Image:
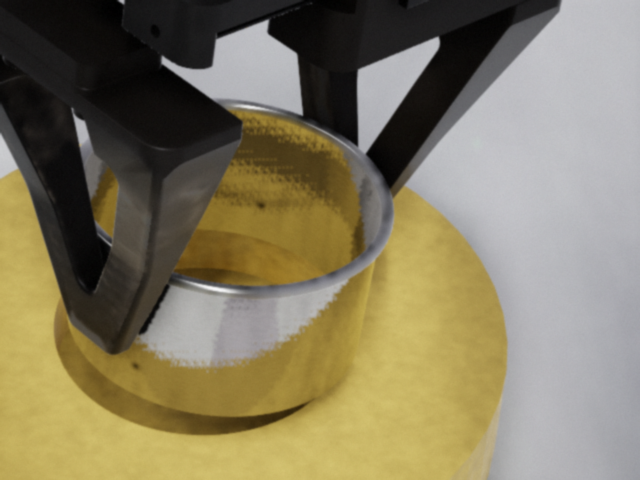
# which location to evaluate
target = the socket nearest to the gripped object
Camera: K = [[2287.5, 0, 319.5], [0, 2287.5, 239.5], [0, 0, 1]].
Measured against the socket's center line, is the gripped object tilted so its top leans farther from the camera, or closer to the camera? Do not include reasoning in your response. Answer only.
Farther
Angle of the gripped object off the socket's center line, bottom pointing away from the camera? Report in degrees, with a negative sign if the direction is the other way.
-6
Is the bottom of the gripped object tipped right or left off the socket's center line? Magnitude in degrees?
Left, 5°
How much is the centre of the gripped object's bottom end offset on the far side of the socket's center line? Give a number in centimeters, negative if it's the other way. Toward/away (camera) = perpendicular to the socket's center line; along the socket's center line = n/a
-0.30
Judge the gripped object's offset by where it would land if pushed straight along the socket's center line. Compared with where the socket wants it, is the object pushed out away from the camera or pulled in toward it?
Pulled in
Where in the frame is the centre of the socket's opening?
[202, 324]
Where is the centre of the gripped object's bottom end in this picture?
[214, 317]
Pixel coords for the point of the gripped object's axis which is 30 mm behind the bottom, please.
[229, 210]
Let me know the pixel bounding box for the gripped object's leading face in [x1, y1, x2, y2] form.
[67, 228, 358, 416]
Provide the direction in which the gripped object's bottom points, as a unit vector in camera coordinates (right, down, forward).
[-0.14, 0.79, 0.60]
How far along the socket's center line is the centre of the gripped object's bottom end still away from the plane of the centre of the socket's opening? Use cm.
0.54 cm
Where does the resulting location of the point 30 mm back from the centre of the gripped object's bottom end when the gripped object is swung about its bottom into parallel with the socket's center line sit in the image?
[216, 218]
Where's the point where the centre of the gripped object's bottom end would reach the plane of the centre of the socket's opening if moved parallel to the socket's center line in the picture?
[213, 334]
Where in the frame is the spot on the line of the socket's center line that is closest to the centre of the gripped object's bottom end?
[202, 307]
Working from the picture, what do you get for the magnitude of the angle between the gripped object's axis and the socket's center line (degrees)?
8°
